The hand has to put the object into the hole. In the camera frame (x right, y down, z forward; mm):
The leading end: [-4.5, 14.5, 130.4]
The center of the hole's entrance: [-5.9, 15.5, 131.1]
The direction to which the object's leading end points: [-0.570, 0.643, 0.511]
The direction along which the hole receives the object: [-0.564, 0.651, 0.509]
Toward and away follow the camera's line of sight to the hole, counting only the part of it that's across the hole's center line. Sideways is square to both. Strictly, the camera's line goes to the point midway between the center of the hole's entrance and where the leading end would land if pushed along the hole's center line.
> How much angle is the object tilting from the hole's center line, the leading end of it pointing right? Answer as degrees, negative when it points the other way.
-1
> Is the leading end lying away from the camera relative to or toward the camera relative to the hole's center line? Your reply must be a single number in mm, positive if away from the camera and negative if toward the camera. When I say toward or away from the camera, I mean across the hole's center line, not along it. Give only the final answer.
0
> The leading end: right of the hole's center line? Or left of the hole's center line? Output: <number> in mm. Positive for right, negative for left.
0
